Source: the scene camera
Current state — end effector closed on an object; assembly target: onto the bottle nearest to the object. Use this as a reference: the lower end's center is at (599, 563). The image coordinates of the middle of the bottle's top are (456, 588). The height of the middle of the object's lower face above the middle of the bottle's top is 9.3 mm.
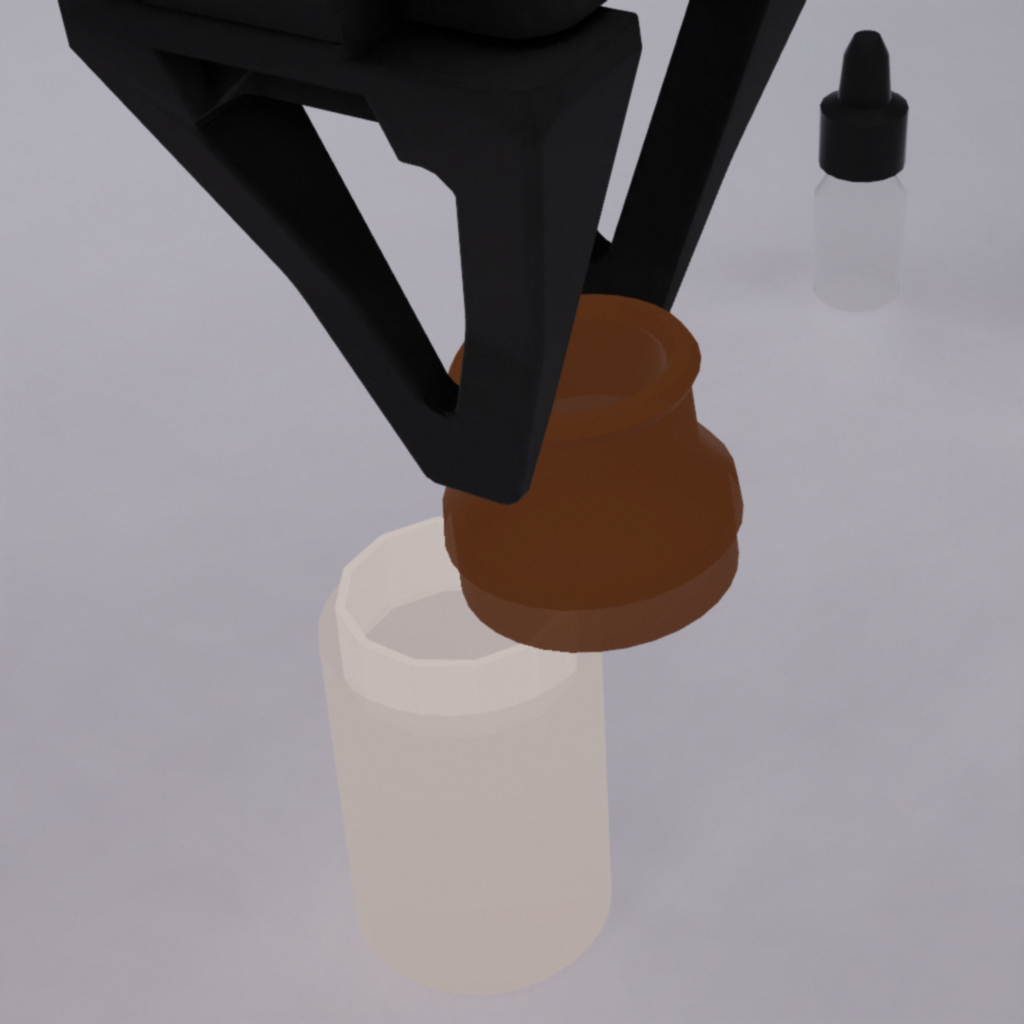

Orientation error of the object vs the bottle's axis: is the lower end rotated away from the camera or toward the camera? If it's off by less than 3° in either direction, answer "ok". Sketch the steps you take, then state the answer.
If it were straight, the object would be seen about 51° from end-on
It's seen about 53° from end-on
Its top leans 53 - 51 = 2° away from the camera, so its lower end points toward the camera
Answer: ok

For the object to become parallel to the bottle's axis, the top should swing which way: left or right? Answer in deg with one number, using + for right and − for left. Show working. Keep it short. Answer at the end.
Lower end at (599, 563)
30 mm back along its center line: (574, 381)
If it were straight, that would be at (591, 383)
The difference has a component of 16.8 px left
At about 7.67 px/mm, that's 16.8 / 7.67 = 2.2 mm
Its top leans asin(2.2 / 30) = 4° that way, so its lower end points right
Answer: 4

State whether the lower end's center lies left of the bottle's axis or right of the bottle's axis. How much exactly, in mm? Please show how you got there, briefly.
Lower end at (599, 563), bottle at (456, 588)
Gap along the axis ≈ 9.3 mm
Pushed straight on, it lands at (601, 615)
Its miss has a component of 143.1 px right
Scale that way ≈ 7.04 px/mm
Offset = 143.1 / 7.04 = 20.3 mm
Answer: Right, 20.3 mm

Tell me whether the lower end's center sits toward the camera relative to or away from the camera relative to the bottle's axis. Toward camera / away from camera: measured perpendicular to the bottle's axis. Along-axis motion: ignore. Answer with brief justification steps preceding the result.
Lower end at (599, 563), bottle at (456, 588)
Gap along the axis ≈ 9.3 mm
Pushed straight on, it lands at (601, 615)
Its miss has a component of 35.8 px toward the camera
Scale that way ≈ 4.47 px/mm
Offset = 35.8 / 4.47 = 8.0 mm
Answer: Toward
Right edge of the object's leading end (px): (738, 546)
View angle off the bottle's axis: 51°
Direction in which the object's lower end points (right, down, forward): [0.13, 0.81, 0.58]
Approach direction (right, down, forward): [0.05, 0.80, 0.60]
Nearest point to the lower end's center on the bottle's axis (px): (451, 537)
